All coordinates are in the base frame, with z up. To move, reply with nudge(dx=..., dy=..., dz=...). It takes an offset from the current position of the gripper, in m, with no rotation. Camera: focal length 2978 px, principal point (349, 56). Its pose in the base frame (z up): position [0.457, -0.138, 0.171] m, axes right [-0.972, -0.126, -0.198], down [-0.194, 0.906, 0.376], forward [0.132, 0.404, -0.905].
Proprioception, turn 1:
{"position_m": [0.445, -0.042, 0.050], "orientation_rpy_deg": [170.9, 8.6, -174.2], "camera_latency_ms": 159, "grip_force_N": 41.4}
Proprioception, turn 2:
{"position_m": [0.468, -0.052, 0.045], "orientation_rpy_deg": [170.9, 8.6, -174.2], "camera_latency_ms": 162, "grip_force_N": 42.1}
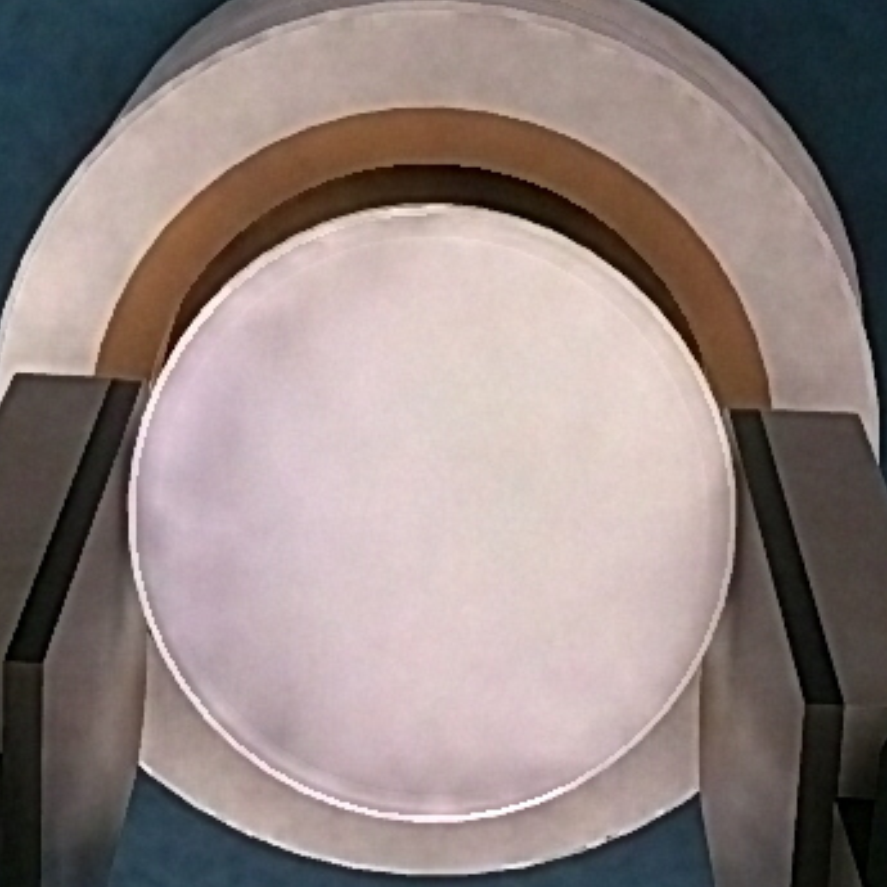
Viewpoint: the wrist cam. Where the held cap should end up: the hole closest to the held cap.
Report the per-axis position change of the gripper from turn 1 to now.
[0.023, -0.010, -0.005]
